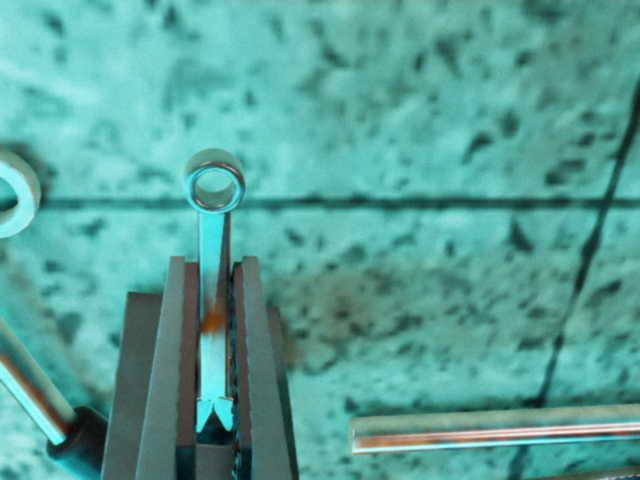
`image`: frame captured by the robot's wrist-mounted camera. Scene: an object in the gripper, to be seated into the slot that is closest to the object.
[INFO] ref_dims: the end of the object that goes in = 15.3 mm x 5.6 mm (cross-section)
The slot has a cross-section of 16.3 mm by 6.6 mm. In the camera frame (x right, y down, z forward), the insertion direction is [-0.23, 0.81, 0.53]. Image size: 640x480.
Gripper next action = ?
Swing the object's tail end 9 deg right, pivoting on its leading end. Move the object 3.4 mm right and 2.3 mm away from the camera. Then guide it straight in.

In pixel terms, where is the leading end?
(213, 426)

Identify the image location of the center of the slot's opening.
(224, 436)

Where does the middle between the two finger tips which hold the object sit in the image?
(213, 292)

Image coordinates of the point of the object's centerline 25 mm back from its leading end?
(213, 354)

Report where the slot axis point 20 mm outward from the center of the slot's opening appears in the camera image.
(236, 383)

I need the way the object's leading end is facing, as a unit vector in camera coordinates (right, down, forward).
[-0.08, 0.84, 0.54]

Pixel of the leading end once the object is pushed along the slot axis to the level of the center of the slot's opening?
(210, 440)
